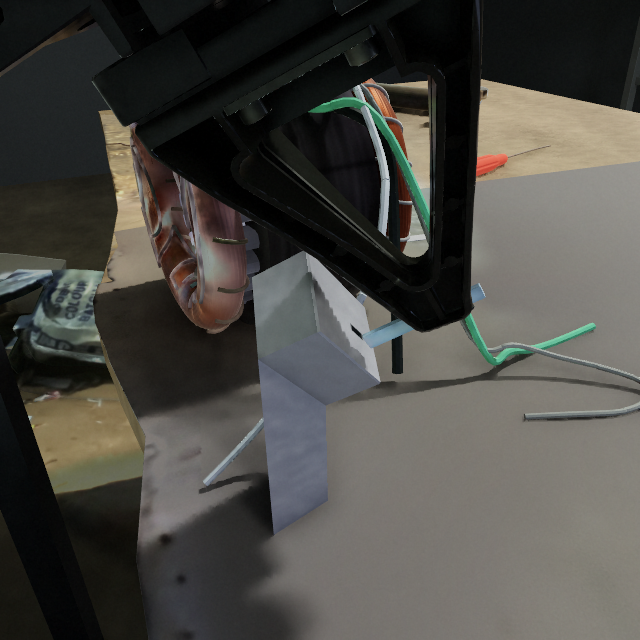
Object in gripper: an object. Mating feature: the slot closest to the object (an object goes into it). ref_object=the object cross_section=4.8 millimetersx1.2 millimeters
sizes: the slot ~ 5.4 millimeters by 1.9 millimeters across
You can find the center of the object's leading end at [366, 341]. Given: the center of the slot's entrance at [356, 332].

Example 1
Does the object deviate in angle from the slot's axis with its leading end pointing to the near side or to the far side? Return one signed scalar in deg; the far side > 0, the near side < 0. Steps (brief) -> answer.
If it were straight, the object would be seen about 72° from end-on
It's seen about 72° from end-on
Its tail end leans 72 - 72 = 0°
=> 0
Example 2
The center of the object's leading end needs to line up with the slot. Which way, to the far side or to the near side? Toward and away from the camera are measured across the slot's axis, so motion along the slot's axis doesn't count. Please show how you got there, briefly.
Leading end at [366, 341], slot at [356, 332]
Gap along the axis ≈ 2.7 mm
Pushed straight in, it lands at [356, 345]
Its miss has a component of 5.4 px to the near side
Scale that way ≈ 1.23 px/mm
Offset = 5.4 / 1.23 = 4.4 mm
=> Far side
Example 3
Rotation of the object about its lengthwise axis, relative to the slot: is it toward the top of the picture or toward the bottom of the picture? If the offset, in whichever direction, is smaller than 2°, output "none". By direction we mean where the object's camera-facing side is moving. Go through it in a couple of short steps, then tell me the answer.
Across its leading end, its midline runs from [361, 336] to [370, 347]
Matched to the slot, that would run from [361, 337] to [370, 345]
So it's rolled about 11° toward the top of the picture
=> Up
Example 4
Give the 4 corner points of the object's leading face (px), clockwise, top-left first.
[361, 334], [370, 345], [370, 348], [361, 338]
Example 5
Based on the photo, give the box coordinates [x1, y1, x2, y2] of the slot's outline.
[351, 324, 362, 339]
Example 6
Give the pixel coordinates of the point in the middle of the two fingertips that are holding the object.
[443, 315]
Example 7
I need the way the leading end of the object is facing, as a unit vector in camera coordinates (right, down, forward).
[-0.84, 0.40, 0.36]
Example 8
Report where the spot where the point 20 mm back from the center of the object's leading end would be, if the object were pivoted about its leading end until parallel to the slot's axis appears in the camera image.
[438, 310]
